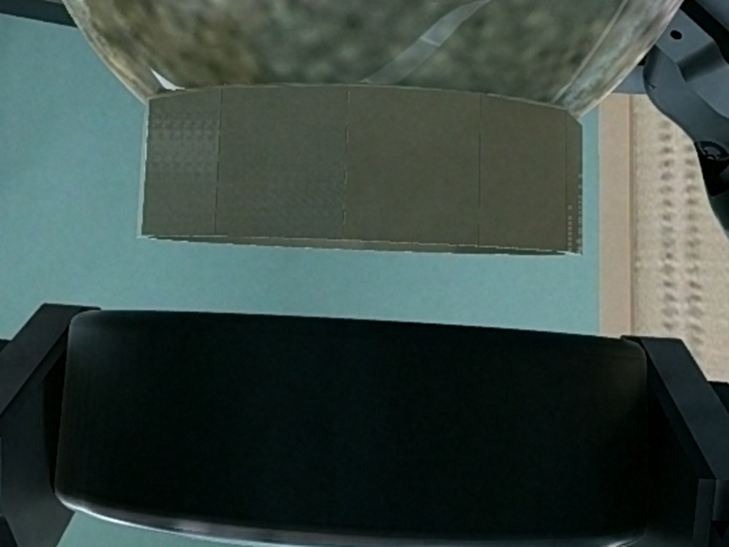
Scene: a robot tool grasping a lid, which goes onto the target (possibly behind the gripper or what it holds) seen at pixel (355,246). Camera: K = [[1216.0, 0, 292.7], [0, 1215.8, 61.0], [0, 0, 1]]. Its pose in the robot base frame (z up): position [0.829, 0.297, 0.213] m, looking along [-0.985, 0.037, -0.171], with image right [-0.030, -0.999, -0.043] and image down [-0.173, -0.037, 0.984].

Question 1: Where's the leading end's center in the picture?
[354, 327]
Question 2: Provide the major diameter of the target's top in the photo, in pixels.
445 px
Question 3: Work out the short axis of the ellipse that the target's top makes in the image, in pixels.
12 px
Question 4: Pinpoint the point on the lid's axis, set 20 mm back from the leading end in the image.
[346, 508]
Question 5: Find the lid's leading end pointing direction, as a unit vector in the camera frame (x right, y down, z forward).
[0.05, -0.97, 0.24]
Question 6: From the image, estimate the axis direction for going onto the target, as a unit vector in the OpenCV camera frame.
[0.04, -0.98, 0.17]
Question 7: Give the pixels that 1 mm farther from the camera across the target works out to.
0.2
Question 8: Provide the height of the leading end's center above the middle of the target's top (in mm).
10 mm
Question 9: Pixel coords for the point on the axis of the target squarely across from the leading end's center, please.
[353, 321]
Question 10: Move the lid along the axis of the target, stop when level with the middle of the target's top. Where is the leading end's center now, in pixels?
[357, 243]
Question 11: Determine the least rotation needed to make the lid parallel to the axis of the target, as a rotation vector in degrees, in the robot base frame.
[1, -4, 0]
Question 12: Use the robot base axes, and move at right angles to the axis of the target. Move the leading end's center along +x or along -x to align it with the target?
-x
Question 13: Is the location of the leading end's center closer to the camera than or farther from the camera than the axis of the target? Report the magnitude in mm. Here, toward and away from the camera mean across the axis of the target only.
Unclear from this view: somewhere between 30 mm closer and 1 mm farther. A closer look or another angle would help.
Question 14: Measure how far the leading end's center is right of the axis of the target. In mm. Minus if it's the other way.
0
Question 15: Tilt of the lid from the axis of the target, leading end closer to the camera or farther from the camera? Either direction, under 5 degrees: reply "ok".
ok
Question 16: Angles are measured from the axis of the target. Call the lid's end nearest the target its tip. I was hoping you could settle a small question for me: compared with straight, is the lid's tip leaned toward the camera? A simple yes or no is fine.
No
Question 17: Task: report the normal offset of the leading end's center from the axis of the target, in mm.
18 mm
